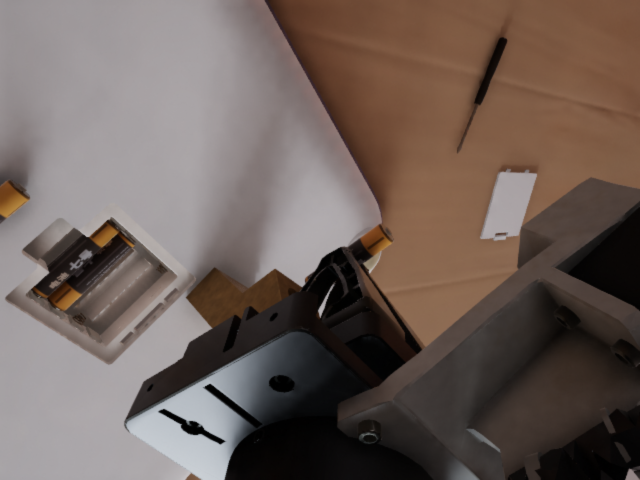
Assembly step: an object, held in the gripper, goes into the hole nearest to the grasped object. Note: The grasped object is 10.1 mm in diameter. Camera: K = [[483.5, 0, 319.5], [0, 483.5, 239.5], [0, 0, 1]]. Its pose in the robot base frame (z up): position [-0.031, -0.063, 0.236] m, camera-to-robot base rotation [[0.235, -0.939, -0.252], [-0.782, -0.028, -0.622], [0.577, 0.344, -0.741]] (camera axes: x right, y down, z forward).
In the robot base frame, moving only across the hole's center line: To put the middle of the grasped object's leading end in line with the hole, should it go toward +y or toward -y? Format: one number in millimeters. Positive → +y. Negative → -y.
2.4
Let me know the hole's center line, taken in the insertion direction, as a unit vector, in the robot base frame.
[-0.79, 0.40, -0.46]
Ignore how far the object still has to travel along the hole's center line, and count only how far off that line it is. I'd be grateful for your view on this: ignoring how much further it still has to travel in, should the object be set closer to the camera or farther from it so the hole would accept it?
closer
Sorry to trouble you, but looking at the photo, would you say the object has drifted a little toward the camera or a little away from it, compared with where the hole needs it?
away
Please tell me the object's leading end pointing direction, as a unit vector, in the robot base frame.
[-0.79, 0.40, -0.46]
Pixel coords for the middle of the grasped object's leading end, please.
(311, 287)
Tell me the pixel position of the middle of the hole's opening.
(295, 297)
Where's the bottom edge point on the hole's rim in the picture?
(302, 307)
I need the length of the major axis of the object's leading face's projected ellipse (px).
22 px
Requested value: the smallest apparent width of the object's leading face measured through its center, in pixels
8 px
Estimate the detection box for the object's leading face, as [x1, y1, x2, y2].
[304, 277, 318, 296]
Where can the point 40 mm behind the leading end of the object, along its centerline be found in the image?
(380, 237)
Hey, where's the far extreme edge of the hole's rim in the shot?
(299, 295)
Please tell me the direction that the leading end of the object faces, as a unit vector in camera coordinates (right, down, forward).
[-0.76, 0.57, 0.30]
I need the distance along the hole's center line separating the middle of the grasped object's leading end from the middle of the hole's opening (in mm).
8.1 mm
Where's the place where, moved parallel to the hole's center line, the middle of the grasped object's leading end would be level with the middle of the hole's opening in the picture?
(298, 296)
